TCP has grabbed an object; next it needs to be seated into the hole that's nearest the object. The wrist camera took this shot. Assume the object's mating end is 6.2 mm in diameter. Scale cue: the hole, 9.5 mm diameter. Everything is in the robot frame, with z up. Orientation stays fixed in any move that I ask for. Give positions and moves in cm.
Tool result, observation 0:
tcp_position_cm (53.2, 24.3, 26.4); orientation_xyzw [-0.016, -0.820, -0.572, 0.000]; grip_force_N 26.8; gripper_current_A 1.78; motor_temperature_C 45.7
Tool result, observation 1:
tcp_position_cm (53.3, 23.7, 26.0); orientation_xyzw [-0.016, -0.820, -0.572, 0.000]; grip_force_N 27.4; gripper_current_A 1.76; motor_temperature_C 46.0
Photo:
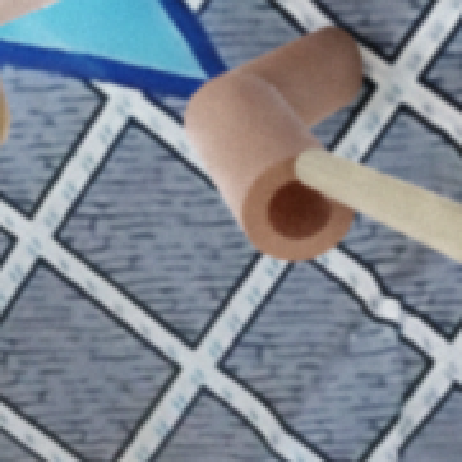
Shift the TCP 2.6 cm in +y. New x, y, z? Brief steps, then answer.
Now at (53.3, 23.7, 26.0)
Move by (0.0, 2.6, 0.0)
x: 53.3 + 0.0 = 53.3
y: 23.7 + 2.6 = 26.3
z: 26.0 + 0.0 = 26.0
Answer: (53.3, 26.3, 26.0)

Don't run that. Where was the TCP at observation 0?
(53.2, 24.3, 26.4)

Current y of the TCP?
23.7 cm
